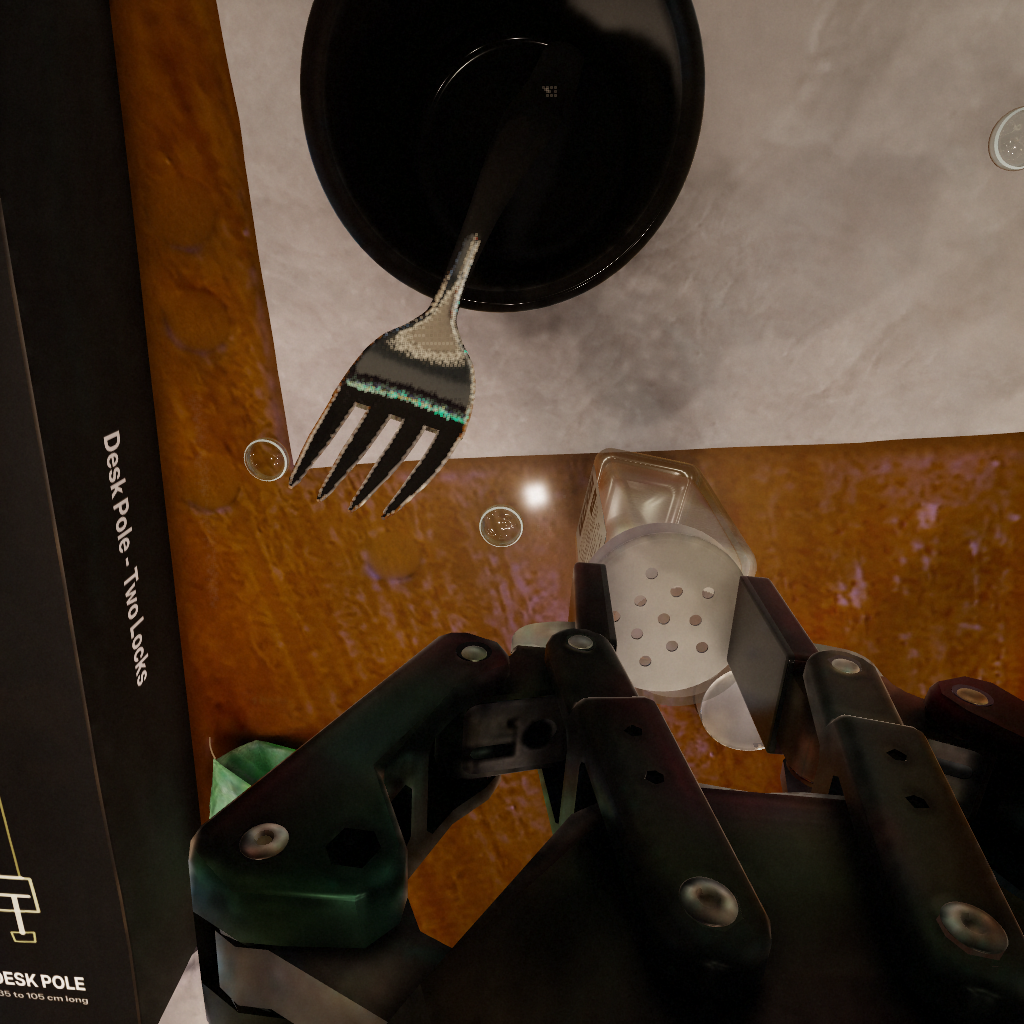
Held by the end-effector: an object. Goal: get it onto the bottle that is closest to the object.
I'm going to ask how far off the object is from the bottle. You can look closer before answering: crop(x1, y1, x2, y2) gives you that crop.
crop(430, 460, 880, 910)
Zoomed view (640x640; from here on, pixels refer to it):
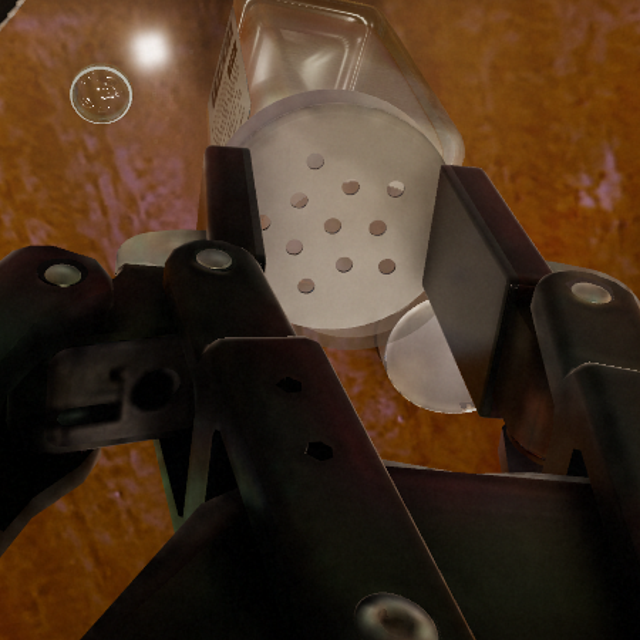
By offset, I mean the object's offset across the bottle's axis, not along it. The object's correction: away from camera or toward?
Away from the camera.
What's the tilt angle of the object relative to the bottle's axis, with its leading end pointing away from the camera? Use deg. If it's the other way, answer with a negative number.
5
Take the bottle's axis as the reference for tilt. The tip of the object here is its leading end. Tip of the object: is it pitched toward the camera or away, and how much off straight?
Away, 5°
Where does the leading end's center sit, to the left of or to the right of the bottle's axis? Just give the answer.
left
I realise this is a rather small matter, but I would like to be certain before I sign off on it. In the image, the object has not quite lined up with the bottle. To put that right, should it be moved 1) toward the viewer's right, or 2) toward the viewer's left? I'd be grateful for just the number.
1
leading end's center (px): (326, 200)
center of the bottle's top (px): (354, 262)
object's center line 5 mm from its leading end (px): (330, 212)
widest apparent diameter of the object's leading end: 237 px
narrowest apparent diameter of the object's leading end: 216 px
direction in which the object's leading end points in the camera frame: [0.05, -0.27, 0.96]
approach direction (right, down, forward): [0.05, -0.35, 0.93]
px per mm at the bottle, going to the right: 5.7
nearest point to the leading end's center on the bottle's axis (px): (357, 271)
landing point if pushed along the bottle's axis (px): (324, 192)
